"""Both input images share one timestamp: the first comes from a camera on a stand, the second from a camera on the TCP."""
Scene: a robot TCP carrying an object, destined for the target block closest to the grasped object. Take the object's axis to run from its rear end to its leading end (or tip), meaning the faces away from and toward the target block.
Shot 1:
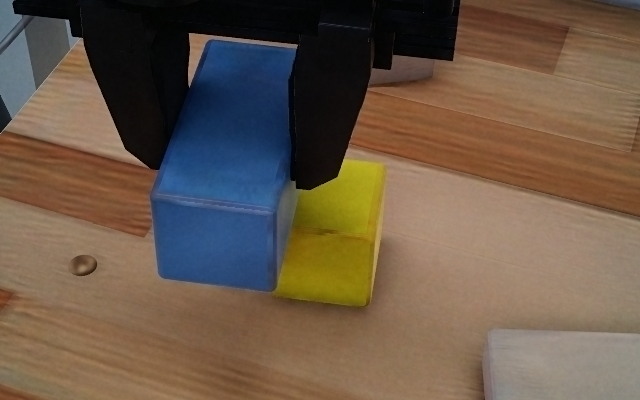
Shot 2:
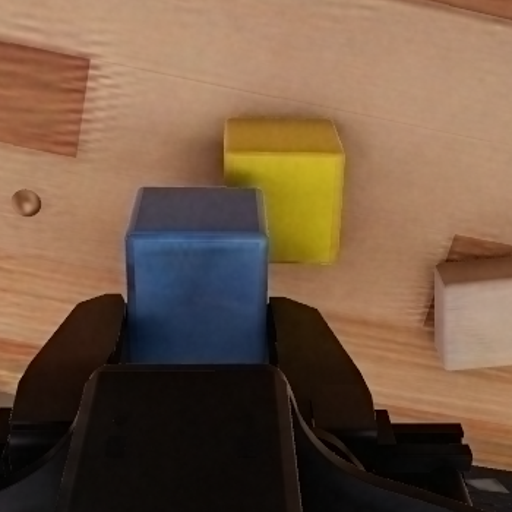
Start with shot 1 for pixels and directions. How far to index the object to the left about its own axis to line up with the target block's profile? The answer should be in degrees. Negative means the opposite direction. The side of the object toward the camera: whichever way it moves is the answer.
+0.2
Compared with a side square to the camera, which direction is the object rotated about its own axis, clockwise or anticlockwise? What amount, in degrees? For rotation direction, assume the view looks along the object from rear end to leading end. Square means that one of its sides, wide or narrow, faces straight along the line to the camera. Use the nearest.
clockwise, 12.9 degrees
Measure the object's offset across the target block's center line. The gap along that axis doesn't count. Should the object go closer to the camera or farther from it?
Farther
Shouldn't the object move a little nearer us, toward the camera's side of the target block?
No
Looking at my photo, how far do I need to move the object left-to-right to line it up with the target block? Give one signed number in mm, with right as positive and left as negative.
+23 mm
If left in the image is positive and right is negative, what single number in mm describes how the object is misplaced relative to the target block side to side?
+23 mm
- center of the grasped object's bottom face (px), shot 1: (241, 200)
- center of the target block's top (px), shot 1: (328, 192)
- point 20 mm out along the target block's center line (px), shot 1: (329, 138)
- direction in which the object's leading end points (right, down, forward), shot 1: [-0.02, 0.71, 0.70]
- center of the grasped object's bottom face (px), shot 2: (200, 300)
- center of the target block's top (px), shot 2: (283, 211)
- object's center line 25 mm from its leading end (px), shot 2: (197, 355)
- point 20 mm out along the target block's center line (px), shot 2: (287, 245)
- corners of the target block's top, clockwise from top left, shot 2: (225, 151), (346, 153), (337, 267), (223, 265)
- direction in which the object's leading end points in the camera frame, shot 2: [-0.03, -0.42, 0.91]
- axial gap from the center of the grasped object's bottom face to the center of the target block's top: 12 mm
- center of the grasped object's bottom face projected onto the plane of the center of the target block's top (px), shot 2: (201, 278)
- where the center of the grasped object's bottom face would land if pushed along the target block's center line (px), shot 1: (242, 233)
